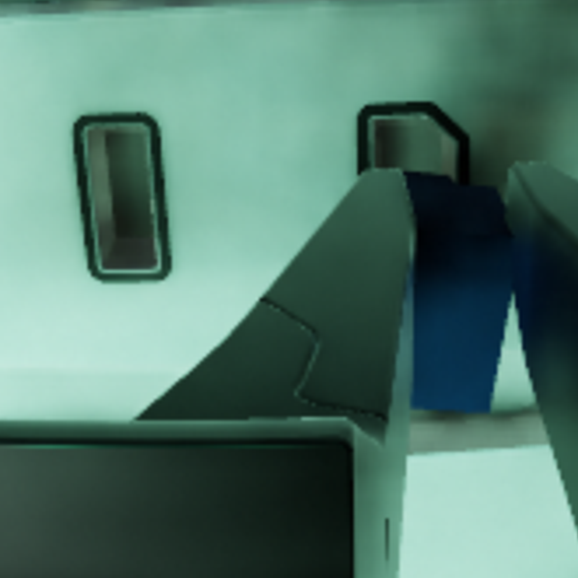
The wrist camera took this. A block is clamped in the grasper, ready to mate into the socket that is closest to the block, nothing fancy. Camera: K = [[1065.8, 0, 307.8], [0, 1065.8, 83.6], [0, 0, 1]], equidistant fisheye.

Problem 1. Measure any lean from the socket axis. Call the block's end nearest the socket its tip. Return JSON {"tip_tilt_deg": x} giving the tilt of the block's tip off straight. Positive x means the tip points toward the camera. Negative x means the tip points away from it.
{"tip_tilt_deg": -2}
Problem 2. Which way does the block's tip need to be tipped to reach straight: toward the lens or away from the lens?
Toward the lens, by 2°.
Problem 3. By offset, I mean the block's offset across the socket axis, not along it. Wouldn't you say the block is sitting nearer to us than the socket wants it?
No
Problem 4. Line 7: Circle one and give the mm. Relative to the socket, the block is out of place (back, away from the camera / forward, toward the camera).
Back, away from the camera, 6.2 mm
